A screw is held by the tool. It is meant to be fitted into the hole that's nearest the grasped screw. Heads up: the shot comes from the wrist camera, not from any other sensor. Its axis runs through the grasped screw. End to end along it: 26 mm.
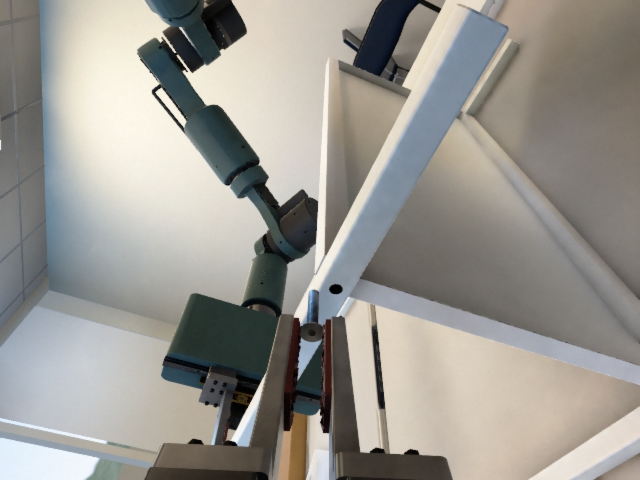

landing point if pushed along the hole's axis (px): (314, 285)
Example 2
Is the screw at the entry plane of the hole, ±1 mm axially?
no
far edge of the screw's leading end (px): (313, 297)
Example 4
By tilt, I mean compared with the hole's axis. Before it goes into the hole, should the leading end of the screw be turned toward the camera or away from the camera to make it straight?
toward
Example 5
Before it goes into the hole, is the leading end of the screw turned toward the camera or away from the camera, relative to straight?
away
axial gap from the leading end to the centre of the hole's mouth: 5.1 mm
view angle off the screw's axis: 38°
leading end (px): (313, 292)
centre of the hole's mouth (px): (335, 289)
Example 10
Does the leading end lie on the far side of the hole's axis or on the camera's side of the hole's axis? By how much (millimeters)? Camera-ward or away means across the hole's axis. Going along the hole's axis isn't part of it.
camera's side, 2.1 mm
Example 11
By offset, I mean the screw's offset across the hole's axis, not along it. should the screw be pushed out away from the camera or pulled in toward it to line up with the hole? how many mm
pushed out away from the camera, 2.1 mm
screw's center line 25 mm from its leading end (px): (312, 331)
